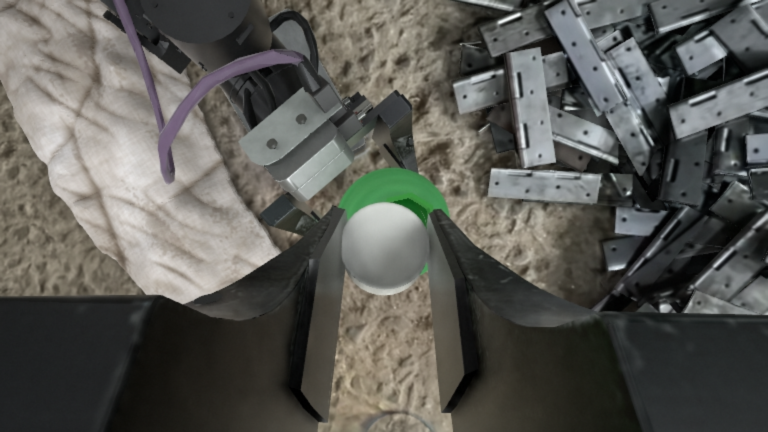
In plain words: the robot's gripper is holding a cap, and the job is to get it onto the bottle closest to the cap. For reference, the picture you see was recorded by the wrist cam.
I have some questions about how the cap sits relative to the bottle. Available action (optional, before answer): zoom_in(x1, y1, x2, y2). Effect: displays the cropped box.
zoom_in(280, 170, 490, 380)
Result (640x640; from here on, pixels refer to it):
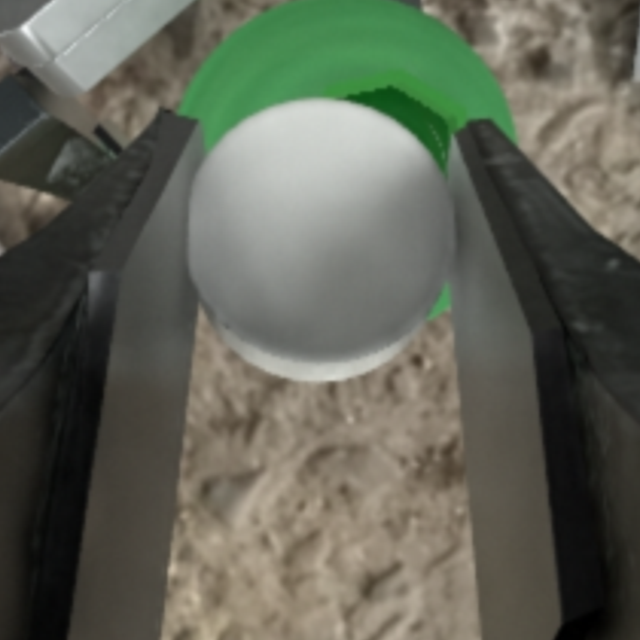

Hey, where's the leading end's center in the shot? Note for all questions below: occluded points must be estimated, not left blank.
(317, 256)

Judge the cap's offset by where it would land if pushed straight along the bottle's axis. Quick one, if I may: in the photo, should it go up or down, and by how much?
Up, 11.0 mm

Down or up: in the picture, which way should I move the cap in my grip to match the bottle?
up

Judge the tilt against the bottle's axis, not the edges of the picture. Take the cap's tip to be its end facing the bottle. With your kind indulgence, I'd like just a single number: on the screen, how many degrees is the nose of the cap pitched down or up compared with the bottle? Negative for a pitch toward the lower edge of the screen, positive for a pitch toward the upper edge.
-17°

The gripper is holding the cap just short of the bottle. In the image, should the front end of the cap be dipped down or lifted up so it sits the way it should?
up

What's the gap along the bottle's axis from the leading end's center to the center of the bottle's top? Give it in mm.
Can't tell exactly when looking along the axis: probably 0 to 16 mm. A side view would help.

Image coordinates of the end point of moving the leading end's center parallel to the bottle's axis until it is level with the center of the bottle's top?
(315, 252)

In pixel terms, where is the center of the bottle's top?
(385, 165)

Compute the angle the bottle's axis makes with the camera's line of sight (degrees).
5

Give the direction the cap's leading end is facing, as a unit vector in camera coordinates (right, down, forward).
[-0.02, 0.32, 0.95]
